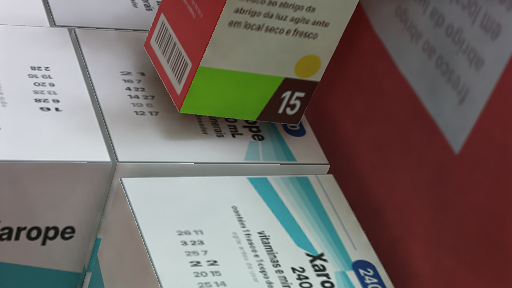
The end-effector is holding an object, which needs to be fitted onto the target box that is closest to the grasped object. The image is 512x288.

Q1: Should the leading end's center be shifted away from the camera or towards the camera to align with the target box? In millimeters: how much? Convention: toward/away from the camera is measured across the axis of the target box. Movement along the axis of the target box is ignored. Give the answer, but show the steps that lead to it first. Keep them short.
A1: Leading end at (220, 86), target box at (199, 94)
Gap along the axis ≈ 6.8 mm
Pushed straight on, it lands at (214, 104)
Its miss has a component of 4.5 px towards the camera
Scale that way ≈ 1.96 px/mm
Offset = 4.5 / 1.96 = 2.3 mm
=> 2.3 mm away
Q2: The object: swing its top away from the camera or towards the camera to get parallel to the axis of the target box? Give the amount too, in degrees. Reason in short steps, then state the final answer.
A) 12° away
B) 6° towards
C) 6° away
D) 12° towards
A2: If it were straight, the object would be seen about 56° from end-on
It's seen about 62° from end-on
Its top leans 62 - 56 = 6° away from the camera, so its leading end points towards the camera
=> B
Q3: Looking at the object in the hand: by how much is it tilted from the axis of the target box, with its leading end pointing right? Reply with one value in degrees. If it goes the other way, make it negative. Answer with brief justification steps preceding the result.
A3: Leading end at (220, 86)
20 mm back along its center line: (245, 28)
If it were straight, that would be at (238, 30)
The difference has a component of 6.1 px right
At about 3.55 px/mm, that's 6.1 / 3.55 = 1.7 mm
Its top leans asin(1.7 / 20) = 5° that way, so its leading end points left
=> -5
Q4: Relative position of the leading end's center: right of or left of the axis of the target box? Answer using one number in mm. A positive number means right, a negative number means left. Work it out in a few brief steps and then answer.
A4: Leading end at (220, 86), target box at (199, 94)
Gap along the axis ≈ 6.8 mm
Pushed straight on, it lands at (214, 104)
Its miss has a component of 17.5 px right
Scale that way ≈ 3.4 px/mm
Offset = 17.5 / 3.4 = 5.1 mm
=> 5.1
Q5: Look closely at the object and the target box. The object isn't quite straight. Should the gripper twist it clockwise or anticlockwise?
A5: clockwise
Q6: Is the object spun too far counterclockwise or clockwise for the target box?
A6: Counterclockwise
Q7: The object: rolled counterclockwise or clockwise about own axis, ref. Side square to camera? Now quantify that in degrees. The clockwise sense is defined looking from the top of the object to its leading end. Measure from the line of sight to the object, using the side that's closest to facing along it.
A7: 33° counterclockwise
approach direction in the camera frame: [-0.27, 0.76, 0.59]
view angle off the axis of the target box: 55°
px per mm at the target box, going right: 3.4
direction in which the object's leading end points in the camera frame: [-0.37, 0.79, 0.49]
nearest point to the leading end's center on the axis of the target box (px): (204, 76)
